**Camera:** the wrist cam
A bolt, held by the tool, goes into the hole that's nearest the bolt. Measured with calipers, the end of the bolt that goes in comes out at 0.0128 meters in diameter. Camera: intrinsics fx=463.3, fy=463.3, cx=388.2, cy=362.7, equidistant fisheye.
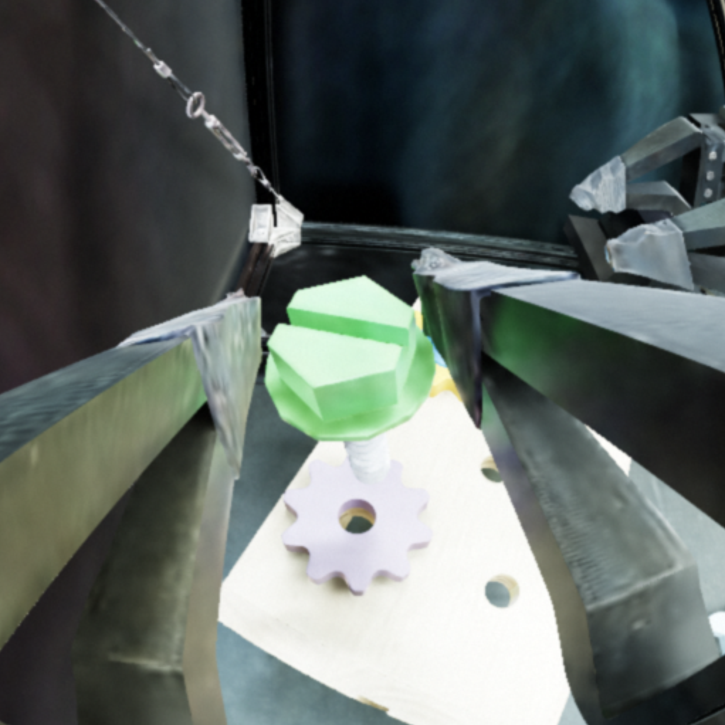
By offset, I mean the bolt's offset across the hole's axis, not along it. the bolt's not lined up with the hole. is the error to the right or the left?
to the right

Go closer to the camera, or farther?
Closer.

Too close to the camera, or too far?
Too far.

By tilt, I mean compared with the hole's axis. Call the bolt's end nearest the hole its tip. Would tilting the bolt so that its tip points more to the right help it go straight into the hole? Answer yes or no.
no

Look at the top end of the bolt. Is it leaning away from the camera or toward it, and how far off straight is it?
Toward the camera, 3 degrees

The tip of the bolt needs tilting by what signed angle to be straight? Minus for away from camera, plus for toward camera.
+3°

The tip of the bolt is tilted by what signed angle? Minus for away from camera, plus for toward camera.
-3°
